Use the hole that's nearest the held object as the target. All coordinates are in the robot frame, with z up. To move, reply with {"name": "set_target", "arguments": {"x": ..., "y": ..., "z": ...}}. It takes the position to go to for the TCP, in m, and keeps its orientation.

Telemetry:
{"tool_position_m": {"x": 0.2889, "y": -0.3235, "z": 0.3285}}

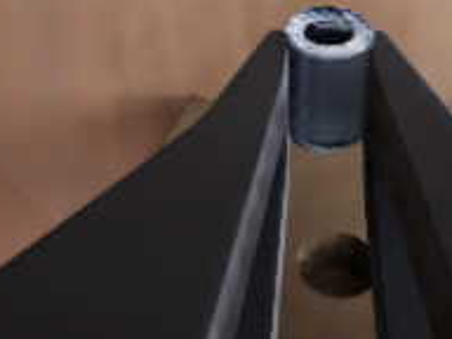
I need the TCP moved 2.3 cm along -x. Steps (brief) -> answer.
Now at {"x": 0.2889, "y": -0.3235, "z": 0.3285}
Move by {"x": -0.0230, "y": 0.0000, "z": 0.0000}
x: 0.2889 - 0.0230 = 0.2659
y: -0.3235 + 0.0000 = -0.3235
z: 0.3285 + 0.0000 = 0.3285
So: {"name": "set_target", "arguments": {"x": 0.2659, "y": -0.3235, "z": 0.3285}}
